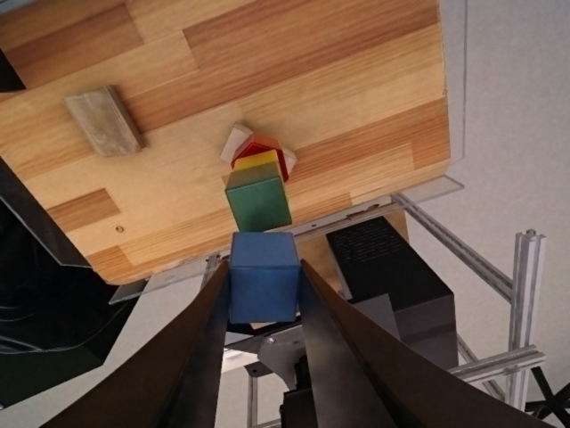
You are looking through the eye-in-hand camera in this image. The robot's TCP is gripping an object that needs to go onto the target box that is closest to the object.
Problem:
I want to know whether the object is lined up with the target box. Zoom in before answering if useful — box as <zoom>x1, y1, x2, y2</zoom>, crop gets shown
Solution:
<zoom>170, 160, 340, 330</zoom>
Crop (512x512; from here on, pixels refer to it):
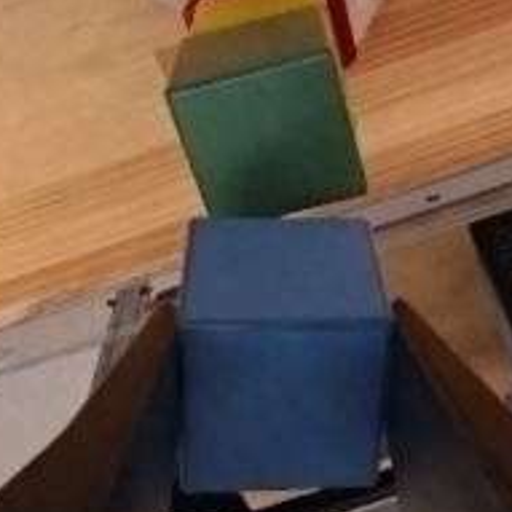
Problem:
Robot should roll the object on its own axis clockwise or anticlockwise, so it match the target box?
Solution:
anticlockwise
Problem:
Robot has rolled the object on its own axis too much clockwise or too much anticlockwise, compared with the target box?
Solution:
clockwise
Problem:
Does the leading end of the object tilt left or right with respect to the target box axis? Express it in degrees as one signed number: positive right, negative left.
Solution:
-1
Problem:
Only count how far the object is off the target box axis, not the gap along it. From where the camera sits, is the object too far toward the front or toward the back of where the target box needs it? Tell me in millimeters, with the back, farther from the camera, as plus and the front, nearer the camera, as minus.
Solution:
+20 mm
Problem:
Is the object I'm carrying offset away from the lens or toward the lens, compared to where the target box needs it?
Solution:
It's offset away from the lens.
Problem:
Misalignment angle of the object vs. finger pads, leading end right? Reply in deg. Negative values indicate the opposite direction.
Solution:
0
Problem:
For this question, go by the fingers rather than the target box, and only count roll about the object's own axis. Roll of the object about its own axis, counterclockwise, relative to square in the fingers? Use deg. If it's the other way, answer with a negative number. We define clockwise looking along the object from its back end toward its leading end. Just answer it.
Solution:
-1
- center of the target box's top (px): (269, 146)
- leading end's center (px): (277, 294)
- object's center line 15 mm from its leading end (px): (280, 353)
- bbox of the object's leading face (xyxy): [188, 214, 370, 368]
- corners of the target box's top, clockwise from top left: (161, 91), (331, 49), (368, 196), (212, 234)
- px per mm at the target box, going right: 5.8
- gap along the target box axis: 16 mm
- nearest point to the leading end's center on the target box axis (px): (269, 188)
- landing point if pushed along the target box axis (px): (276, 244)
